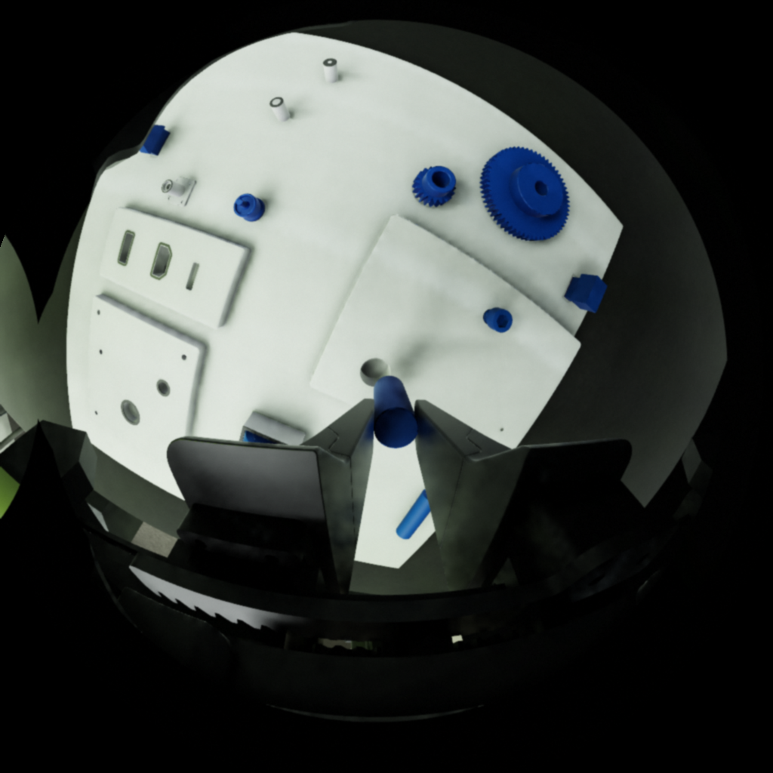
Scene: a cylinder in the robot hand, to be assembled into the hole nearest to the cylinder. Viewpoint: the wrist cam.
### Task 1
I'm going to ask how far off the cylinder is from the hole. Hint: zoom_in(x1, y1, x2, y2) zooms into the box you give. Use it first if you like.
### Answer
zoom_in(290, 340, 460, 510)
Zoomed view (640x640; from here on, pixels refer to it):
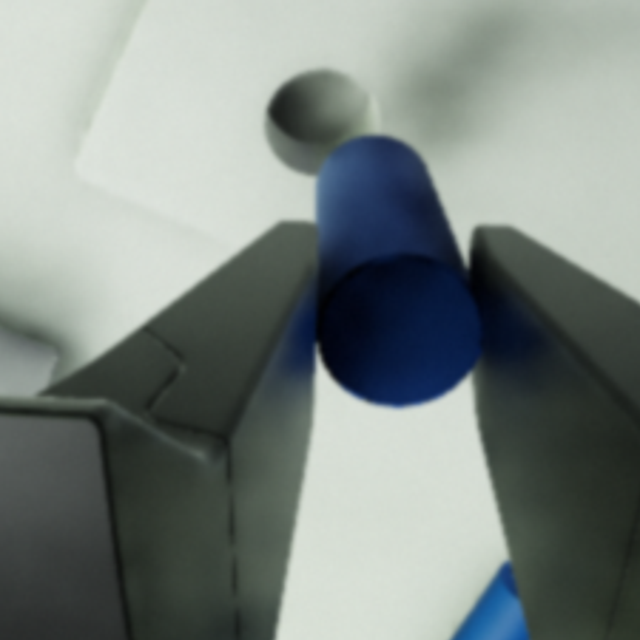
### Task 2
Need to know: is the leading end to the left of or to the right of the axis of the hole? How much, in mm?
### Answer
5.0 mm right
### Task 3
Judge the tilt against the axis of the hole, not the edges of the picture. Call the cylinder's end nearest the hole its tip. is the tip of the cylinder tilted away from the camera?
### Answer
yes
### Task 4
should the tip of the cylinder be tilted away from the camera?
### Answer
no
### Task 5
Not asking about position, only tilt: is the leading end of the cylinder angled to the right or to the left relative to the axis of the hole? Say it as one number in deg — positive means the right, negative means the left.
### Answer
1.4
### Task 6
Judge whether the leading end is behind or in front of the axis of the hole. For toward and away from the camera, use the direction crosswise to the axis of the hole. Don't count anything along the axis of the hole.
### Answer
behind
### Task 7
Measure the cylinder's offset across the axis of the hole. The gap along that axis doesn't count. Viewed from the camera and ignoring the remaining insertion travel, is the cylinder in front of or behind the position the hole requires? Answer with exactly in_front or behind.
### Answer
behind
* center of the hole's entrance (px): (322, 124)
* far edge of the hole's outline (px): (334, 175)
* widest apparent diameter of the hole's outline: 114 px
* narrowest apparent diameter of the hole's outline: 106 px
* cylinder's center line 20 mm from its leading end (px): (382, 236)
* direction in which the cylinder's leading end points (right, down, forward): [-0.05, -0.27, 0.96]
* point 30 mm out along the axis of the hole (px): (337, 207)
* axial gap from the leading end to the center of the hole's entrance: 13.7 mm
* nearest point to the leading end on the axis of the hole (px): (328, 158)
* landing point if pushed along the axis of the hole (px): (363, 154)
